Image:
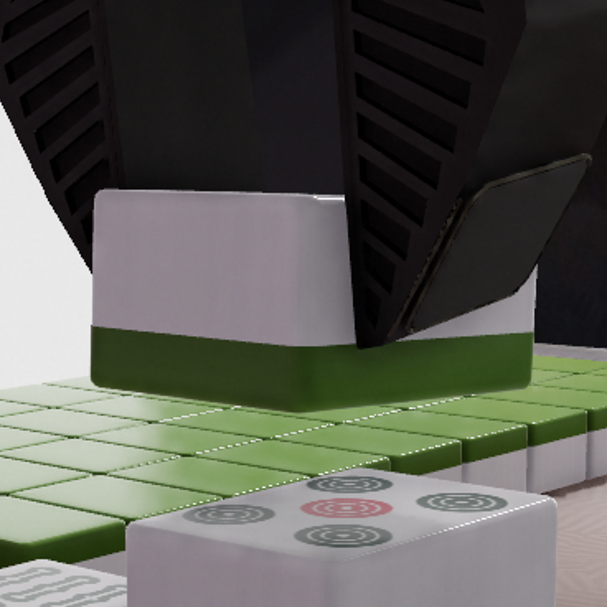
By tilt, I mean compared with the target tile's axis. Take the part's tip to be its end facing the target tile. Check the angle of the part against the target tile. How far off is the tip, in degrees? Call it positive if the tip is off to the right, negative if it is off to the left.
-2.4°

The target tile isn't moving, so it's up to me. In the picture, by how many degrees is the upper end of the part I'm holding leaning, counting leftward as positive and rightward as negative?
-2.4°

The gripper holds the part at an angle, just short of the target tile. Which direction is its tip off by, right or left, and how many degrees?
Left, 2.4 degrees

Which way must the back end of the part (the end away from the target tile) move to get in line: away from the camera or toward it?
Toward it

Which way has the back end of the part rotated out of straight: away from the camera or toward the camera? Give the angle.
Away from the camera, 2.6°

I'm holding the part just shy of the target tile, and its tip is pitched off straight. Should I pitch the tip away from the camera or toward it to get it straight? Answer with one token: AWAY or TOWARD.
AWAY

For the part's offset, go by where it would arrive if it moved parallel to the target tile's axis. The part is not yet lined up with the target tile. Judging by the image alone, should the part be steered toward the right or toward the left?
Toward the right

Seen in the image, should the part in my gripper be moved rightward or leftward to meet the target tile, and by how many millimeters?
Rightward, 3.9 mm

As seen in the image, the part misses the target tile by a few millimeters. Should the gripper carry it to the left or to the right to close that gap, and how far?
To the right, 3.9 mm
